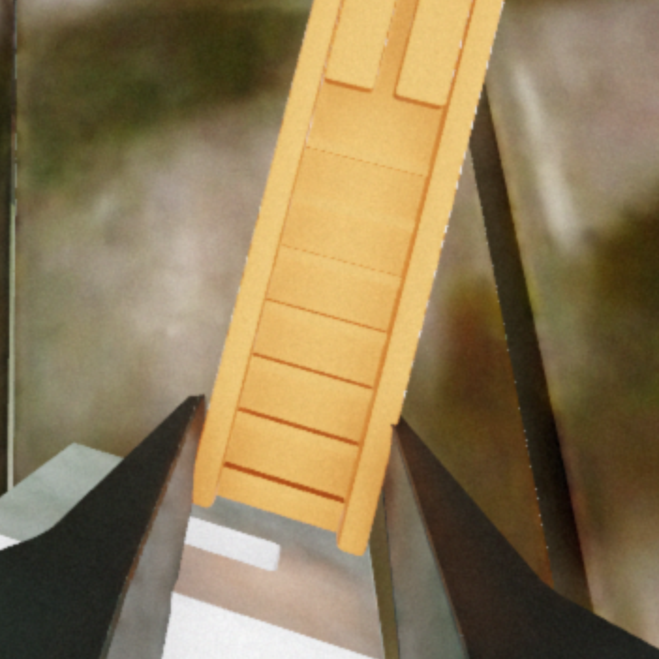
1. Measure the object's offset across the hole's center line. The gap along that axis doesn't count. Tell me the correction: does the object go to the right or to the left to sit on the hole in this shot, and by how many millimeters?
To the left, 8.4 millimeters
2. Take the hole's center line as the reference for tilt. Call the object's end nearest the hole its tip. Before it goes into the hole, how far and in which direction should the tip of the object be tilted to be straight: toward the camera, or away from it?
4° toward the camera
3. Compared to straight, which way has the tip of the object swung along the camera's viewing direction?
Away from the camera
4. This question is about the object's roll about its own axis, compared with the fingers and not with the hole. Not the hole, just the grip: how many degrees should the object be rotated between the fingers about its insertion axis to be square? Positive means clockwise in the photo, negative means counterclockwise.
-2°
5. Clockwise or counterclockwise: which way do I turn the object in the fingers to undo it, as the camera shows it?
counterclockwise
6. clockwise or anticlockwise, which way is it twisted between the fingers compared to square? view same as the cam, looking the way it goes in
clockwise
